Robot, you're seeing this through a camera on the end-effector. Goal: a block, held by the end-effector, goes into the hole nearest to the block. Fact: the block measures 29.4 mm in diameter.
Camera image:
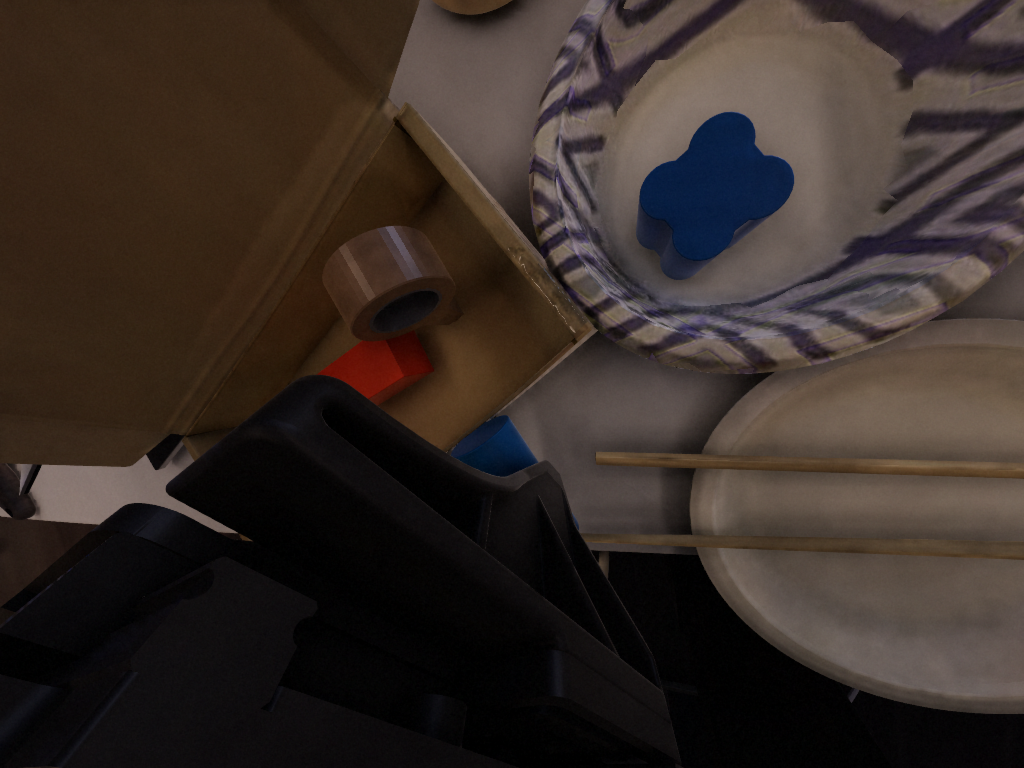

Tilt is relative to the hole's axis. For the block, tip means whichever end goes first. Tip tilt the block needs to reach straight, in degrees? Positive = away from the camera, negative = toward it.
+11°
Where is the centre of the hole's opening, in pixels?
x=407, y=312
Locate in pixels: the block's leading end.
x=479, y=435
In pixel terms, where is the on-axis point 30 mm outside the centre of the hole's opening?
x=442, y=371
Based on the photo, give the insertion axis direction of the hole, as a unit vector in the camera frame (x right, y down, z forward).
[-0.51, -0.86, 0.04]
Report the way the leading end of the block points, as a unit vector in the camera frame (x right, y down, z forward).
[-0.54, -0.83, -0.16]
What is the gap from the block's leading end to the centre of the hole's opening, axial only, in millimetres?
61.5
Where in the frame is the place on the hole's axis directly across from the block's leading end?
x=479, y=435
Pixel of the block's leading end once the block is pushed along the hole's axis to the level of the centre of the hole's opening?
x=407, y=312
